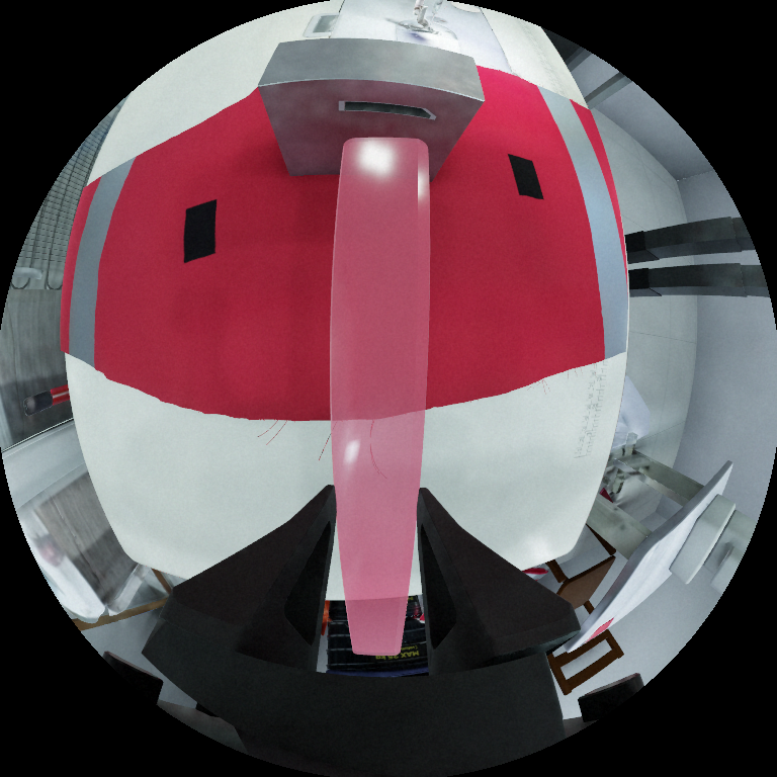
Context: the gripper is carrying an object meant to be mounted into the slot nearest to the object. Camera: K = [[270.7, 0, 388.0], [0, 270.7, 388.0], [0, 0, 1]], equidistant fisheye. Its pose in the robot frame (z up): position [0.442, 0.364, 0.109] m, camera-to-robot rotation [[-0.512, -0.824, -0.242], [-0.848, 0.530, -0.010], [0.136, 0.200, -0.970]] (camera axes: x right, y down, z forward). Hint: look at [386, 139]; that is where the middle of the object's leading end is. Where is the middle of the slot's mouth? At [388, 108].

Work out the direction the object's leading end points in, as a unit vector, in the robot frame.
[0.84, -0.54, -0.02]

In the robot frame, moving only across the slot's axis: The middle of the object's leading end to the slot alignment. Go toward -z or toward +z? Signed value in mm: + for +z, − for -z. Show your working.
Move to the right ≈ 0.4 mm, along [-0.54, -0.84, 0.11]
Move away from the viewer ≈ -3.2 mm, along [-0.06, -0.09, -0.99]
z: 0.4 × 0.11 + -3.2 × -0.99 = 3.2 mm
Answer: 3.2

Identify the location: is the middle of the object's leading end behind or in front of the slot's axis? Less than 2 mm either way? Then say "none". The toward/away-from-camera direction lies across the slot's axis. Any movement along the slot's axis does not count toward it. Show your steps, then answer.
Leading end at [386, 139], slot at [388, 108]
Gap along the axis ≈ 18.3 mm
Pushed straight in, it lands at [387, 112]
Its miss has a component of 4.6 px away from the viewer
Scale that way ≈ 1.41 px/mm
Offset = 4.6 / 1.41 = 3.3 mm
Answer: Behind

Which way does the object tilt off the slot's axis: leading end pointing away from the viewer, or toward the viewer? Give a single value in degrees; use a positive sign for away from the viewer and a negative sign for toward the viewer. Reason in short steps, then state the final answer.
If it were straight, the object would be seen about 49° from end-on
It's seen about 47° from end-on
Its tail end leans 49 - 47 = 2° toward the viewer, so its leading end points away from the viewer
Answer: 2

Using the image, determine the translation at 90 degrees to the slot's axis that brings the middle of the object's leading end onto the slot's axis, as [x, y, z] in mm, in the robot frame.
[0.0, 0.0, 3.3]

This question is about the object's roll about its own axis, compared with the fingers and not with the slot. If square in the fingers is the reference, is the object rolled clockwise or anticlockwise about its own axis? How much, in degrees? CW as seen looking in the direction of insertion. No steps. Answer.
Anticlockwise, 1°

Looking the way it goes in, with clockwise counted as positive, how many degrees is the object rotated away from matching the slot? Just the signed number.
-8

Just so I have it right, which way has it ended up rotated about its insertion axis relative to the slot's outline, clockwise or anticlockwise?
Anticlockwise

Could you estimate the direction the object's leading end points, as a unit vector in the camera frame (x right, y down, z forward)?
[0.03, -0.98, -0.18]

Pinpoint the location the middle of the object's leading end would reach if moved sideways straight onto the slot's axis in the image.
[387, 134]
